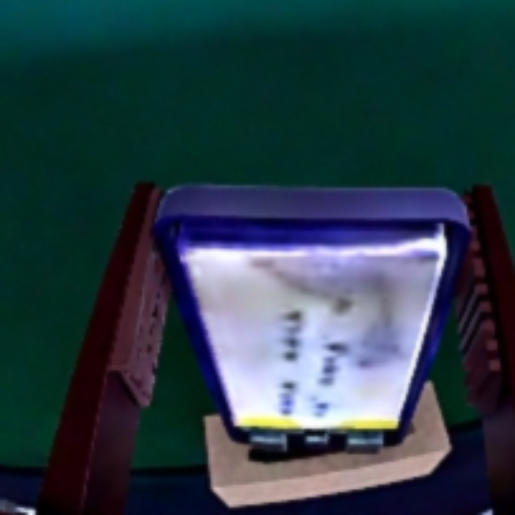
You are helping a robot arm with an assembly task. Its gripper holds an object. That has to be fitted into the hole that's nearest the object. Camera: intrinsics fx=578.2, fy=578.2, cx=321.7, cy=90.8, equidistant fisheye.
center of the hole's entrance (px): (328, 437)
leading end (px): (316, 439)
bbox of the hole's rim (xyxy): [241, 408, 413, 462]
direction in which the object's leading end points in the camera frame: [0.00, 0.80, 0.60]
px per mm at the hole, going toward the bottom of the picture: 2.4

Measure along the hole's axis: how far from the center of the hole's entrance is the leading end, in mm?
Can't tell exactly when looking along the axis: roughly 0 to 18 mm. A look from the side would help.
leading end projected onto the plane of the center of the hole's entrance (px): (316, 439)
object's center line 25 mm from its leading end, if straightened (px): (316, 422)

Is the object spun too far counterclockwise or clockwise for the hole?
Clockwise

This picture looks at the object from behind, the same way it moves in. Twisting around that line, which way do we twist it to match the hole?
Counterclockwise.

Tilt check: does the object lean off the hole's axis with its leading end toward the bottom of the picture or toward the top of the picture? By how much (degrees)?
down, 4.2 deg
